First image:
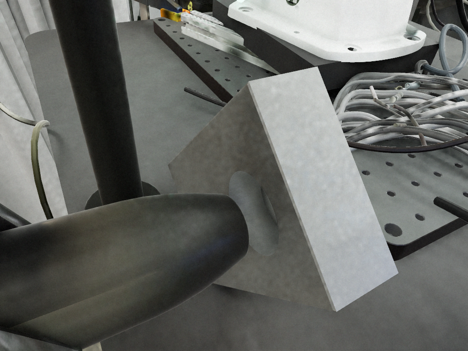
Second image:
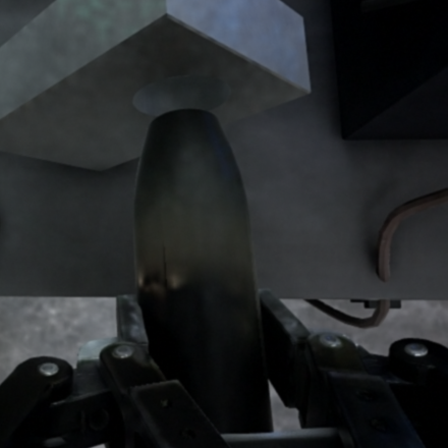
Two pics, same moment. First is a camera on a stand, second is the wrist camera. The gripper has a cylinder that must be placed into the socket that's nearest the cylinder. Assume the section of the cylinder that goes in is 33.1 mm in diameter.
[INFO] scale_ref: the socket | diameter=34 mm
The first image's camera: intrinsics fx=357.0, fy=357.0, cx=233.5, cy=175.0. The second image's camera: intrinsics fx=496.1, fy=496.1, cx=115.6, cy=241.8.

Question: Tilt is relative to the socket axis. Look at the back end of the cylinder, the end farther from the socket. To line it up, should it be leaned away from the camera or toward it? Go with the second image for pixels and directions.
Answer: Away

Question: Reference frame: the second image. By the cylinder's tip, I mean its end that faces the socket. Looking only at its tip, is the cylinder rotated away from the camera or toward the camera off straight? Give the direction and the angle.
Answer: Away from the camera, 5°

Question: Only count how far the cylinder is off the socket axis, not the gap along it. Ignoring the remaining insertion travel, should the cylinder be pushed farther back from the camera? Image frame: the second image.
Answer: No.

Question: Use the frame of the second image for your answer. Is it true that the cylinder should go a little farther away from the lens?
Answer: No

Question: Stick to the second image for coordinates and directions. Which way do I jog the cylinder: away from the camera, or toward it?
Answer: toward
